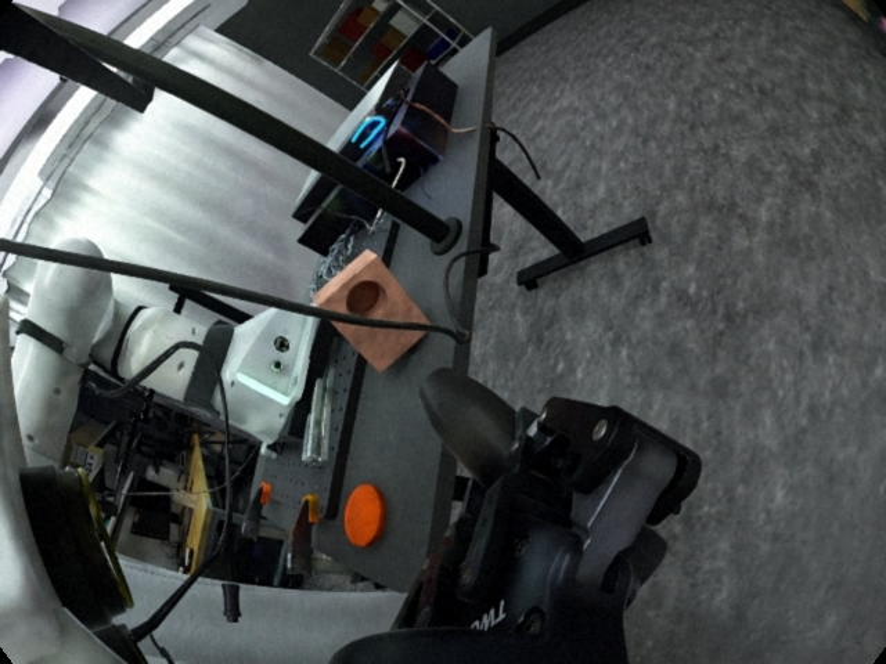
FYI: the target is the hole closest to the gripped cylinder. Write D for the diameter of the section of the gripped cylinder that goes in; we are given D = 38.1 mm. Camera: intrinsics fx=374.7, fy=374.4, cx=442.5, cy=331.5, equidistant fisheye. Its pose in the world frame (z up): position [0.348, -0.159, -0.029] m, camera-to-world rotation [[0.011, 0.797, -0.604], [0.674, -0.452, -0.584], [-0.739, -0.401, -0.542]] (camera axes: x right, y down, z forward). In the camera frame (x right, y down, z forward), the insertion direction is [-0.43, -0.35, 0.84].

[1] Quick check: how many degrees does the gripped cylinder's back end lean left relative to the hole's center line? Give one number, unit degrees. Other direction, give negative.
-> -13

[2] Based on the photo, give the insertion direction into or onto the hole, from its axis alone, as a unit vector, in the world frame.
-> [-0.78, -0.62, 0.00]

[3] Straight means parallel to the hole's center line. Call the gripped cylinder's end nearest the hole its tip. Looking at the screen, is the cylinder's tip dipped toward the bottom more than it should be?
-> No

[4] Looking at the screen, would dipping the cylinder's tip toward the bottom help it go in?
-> Yes

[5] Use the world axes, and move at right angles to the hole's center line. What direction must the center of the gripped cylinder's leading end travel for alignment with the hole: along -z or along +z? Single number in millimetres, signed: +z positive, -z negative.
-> -1.1
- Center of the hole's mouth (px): (367, 301)
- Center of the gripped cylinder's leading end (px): (434, 383)
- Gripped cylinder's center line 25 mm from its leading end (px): (462, 411)
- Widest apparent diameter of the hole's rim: 43 px
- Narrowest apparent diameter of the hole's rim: 40 px
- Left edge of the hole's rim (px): (345, 304)
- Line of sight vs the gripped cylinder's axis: 57°
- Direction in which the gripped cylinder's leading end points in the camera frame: [-0.60, -0.53, 0.60]
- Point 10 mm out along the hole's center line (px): (369, 304)

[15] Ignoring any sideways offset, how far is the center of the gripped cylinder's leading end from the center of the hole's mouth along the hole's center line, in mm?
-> Hard to tell at this size: about 150 to 187 mm. A closer look would settle it.
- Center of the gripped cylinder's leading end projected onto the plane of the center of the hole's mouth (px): (364, 303)
